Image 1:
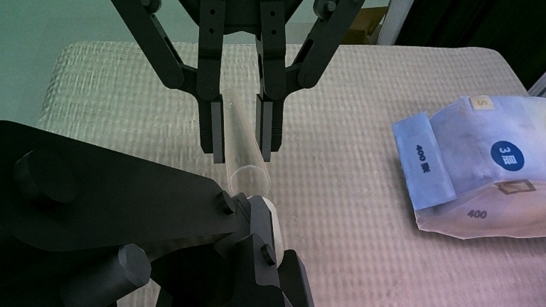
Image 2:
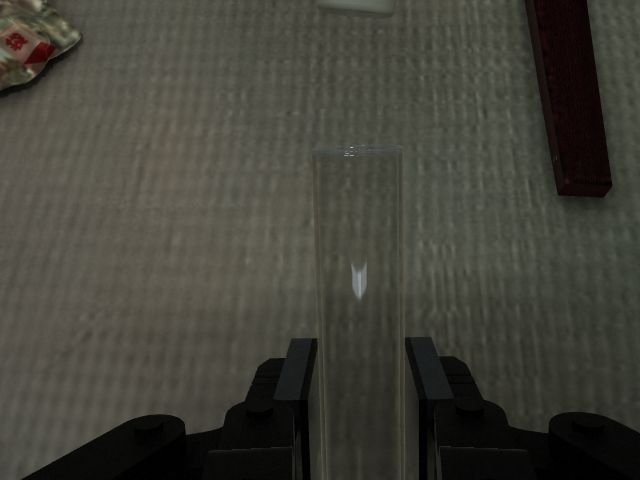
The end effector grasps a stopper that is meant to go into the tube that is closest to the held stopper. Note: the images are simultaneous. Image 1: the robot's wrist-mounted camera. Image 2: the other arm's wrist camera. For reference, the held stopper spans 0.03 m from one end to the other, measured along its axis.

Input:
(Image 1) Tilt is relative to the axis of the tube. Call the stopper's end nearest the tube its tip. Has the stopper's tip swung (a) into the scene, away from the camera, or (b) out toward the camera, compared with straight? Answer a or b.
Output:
a
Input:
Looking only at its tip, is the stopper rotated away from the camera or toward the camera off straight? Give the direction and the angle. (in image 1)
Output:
Away from the camera, 4.2°
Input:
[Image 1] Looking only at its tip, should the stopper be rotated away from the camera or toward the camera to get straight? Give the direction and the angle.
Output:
Toward the camera, 4.2°
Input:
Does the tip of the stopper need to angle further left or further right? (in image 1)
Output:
Further left
